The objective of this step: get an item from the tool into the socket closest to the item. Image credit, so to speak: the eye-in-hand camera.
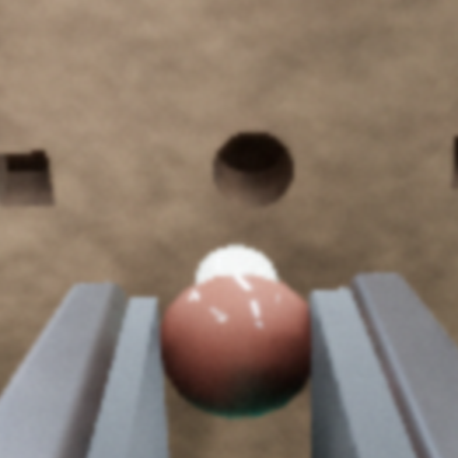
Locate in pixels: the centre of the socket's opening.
(253, 170)

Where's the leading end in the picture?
(236, 283)

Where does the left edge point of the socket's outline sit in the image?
(211, 173)

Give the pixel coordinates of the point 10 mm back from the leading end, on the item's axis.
(239, 352)

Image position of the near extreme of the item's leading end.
(233, 246)

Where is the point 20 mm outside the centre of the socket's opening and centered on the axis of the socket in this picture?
(261, 284)

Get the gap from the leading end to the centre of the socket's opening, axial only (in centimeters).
1.96

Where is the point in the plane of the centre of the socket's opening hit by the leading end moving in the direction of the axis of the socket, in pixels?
(231, 172)

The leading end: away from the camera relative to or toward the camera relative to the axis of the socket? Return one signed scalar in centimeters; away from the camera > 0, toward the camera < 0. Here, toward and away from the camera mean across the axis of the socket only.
0.00

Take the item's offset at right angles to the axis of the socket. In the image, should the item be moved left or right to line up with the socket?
Right

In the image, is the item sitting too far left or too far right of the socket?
Left
